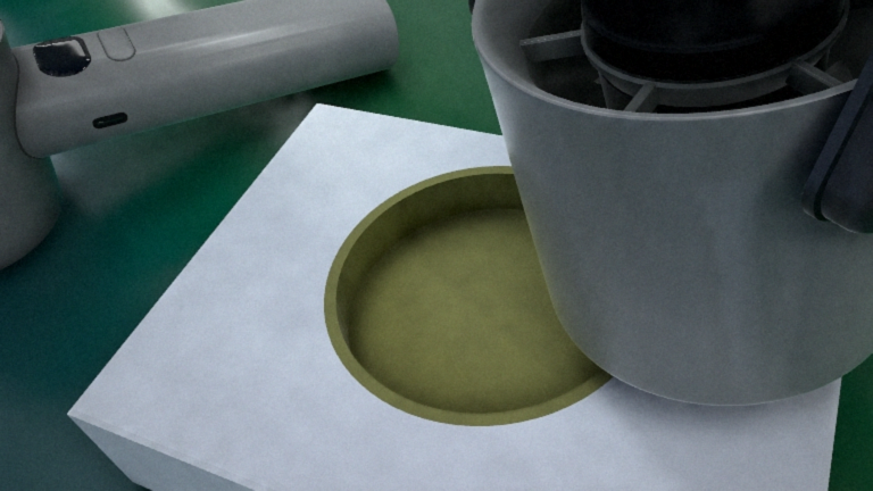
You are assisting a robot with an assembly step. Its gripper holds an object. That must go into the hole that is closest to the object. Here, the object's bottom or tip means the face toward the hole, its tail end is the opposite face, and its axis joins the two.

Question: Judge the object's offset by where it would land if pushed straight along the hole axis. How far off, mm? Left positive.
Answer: -39.6 mm

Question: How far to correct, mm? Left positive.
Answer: 39.6 mm

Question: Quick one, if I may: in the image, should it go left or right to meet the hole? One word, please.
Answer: left

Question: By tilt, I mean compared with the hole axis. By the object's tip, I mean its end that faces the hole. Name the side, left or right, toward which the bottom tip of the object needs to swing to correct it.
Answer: left

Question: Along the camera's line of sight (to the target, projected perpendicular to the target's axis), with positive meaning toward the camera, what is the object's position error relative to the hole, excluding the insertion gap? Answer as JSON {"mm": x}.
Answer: {"mm": 3.3}

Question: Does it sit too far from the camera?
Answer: No.
